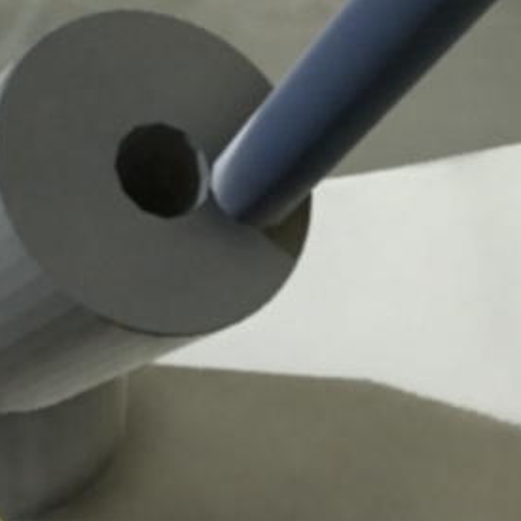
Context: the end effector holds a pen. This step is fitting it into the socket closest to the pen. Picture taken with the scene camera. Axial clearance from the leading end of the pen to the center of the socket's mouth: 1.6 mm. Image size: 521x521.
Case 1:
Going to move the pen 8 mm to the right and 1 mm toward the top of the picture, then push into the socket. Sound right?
Not yet. That move goes the wrong way. Swing the pen's rear end 5.5° to the right and 7.0° toward the bottom of the picture, pivoting on its leading end. Shift the pen 8 mm to the left and 1 mm toward the top of the picture. Then slide it straight in.
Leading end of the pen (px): (250, 191)
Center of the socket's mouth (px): (163, 170)
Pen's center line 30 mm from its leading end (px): (373, 52)
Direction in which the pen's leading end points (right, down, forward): [-0.52, 0.27, 0.81]
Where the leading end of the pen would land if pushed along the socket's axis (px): (243, 195)
